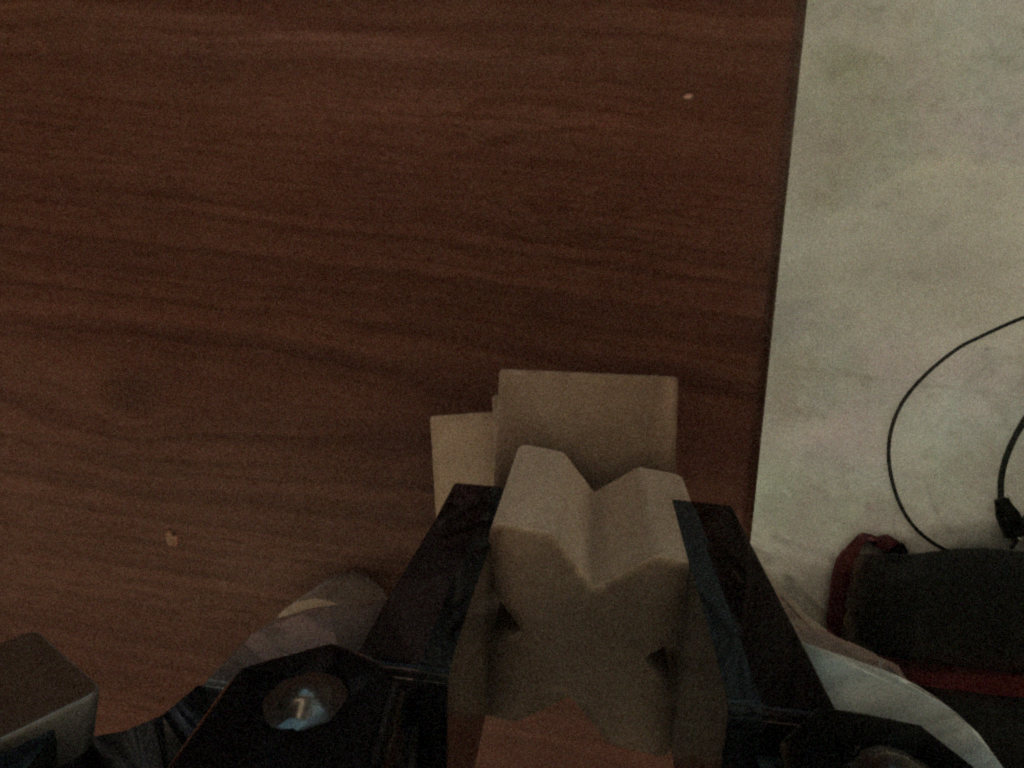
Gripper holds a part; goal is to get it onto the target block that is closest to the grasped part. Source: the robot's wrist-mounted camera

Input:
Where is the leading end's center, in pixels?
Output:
[585, 533]
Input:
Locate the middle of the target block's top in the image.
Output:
[584, 461]
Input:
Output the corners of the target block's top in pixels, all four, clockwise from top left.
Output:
[498, 367], [680, 375], [674, 558], [489, 546]
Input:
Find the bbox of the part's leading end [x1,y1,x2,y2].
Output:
[494, 442, 684, 621]
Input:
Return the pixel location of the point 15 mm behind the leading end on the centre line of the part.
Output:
[583, 591]
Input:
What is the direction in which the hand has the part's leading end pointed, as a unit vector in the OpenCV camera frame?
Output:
[0.13, -0.24, 0.96]
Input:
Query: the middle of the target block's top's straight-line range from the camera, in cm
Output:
9.9 cm
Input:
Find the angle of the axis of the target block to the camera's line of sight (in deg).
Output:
5
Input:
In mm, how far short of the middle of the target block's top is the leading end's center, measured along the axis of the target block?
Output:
Can't tell exactly when looking along the axis: about 0 to 11 mm. A side view would settle it.
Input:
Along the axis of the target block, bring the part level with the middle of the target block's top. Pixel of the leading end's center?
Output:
[582, 524]
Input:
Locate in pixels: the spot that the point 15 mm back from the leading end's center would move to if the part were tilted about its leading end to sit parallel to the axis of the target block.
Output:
[591, 557]
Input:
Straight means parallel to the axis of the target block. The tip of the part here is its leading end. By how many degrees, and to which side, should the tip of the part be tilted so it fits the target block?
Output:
4° to the left
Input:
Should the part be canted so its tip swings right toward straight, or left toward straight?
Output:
Left
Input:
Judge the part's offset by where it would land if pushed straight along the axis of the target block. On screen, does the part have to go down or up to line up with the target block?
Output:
Up
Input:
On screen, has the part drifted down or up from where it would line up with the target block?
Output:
Down
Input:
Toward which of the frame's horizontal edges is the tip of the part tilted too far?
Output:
Toward the top edge
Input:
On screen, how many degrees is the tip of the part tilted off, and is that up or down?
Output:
17°, up
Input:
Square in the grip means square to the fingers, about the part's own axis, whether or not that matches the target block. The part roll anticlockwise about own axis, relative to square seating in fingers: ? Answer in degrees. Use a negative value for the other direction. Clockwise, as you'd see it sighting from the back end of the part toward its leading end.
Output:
-7
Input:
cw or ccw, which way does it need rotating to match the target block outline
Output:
ccw
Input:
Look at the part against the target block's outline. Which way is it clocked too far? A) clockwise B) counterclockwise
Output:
A
